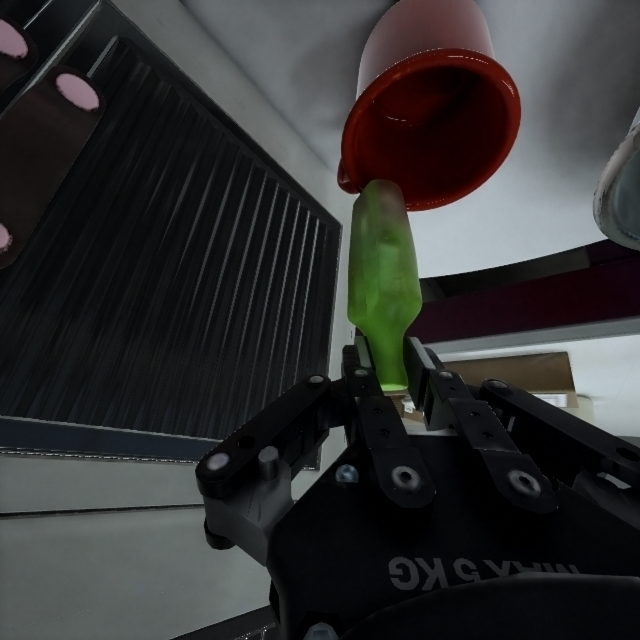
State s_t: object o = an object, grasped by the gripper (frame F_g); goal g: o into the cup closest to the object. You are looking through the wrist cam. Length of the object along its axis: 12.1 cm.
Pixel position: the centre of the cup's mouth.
[423, 152]

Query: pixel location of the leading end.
[376, 197]

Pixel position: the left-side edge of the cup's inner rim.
[348, 162]

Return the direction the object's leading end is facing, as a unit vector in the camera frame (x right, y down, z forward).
[0.02, -0.94, 0.34]

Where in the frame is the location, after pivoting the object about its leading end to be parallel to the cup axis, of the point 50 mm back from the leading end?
[373, 262]

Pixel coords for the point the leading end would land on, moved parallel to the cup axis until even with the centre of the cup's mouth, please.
[376, 192]

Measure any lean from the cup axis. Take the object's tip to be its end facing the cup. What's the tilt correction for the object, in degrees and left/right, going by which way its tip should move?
4.0° right

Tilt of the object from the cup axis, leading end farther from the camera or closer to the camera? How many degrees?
closer, 4.5°

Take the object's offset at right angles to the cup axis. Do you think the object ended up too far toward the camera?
No

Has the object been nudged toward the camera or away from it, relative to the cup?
Away from it
